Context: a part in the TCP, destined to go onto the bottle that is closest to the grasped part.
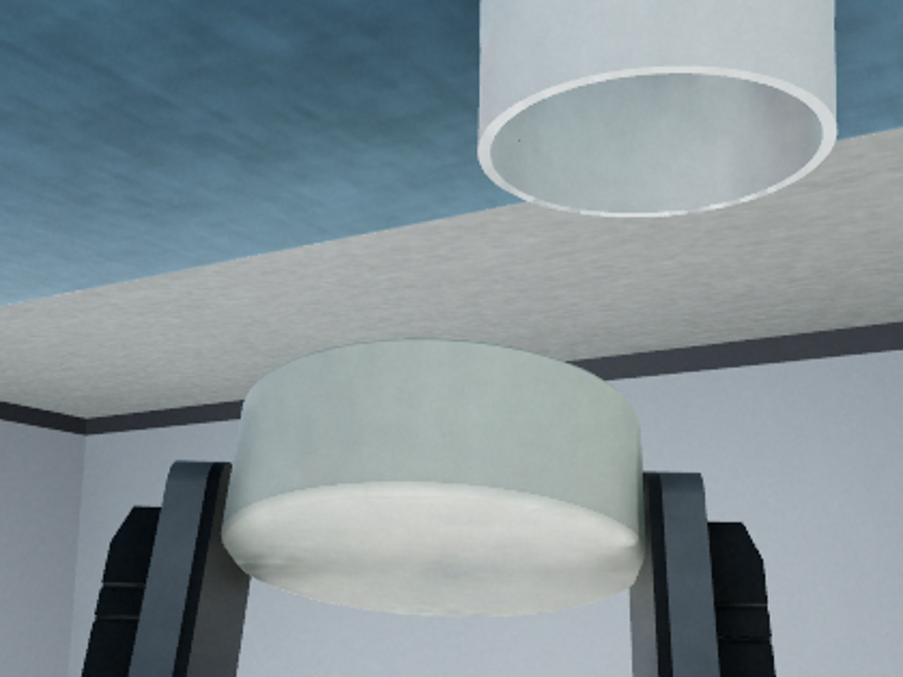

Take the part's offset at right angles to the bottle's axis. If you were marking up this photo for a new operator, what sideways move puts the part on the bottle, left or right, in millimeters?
Right, 28.2 mm
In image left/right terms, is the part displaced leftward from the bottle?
Yes
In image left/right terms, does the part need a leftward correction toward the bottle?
No
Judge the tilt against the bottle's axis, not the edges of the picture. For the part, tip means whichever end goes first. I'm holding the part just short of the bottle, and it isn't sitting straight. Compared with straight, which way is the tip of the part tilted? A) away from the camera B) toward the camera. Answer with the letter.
A
